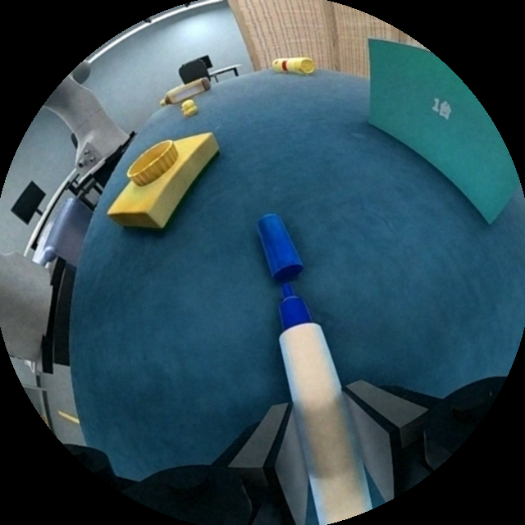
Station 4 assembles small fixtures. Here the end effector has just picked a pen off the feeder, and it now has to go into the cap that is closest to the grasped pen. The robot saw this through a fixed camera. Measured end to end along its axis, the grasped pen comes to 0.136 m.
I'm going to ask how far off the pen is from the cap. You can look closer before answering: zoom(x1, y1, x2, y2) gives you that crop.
zoom(200, 260, 330, 390)
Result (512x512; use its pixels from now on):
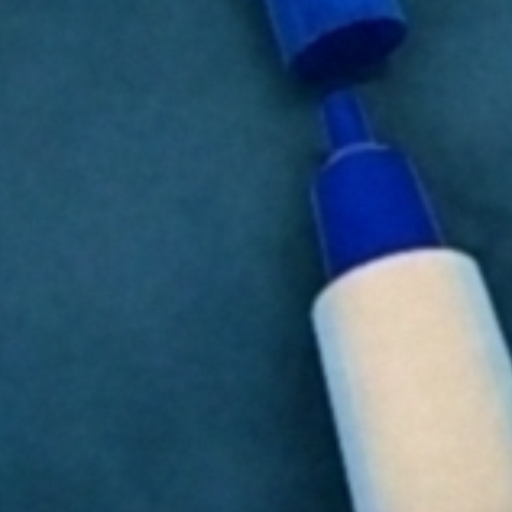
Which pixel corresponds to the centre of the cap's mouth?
[348, 51]
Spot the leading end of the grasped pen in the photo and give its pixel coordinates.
[339, 103]
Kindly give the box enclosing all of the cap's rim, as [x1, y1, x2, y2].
[292, 19, 403, 80]
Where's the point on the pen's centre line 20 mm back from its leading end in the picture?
[389, 270]
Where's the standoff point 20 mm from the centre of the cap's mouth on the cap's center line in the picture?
[410, 220]
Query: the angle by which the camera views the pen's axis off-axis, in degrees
51
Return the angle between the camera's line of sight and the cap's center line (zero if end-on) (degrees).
67
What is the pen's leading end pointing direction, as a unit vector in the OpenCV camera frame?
[-0.14, -0.65, 0.74]
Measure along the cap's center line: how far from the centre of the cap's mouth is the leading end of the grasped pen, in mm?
6.3 mm
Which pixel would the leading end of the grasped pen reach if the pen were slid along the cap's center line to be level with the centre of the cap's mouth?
[320, 52]
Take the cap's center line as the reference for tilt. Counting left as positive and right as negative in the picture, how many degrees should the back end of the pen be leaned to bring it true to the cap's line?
-2°
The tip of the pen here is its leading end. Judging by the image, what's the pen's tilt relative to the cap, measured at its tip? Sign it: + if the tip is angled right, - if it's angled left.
2°
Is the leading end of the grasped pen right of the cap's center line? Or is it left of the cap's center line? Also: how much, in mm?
2.9 mm left
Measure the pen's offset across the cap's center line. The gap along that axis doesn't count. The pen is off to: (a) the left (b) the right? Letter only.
a
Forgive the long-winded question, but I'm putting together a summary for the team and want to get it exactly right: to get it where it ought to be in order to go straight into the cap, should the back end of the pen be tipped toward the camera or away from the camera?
Away
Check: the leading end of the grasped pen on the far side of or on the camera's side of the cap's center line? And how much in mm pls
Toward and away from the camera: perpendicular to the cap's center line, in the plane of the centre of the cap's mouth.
2.5 mm to the camera's side
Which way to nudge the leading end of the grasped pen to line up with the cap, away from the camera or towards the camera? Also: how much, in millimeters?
2.5 mm away
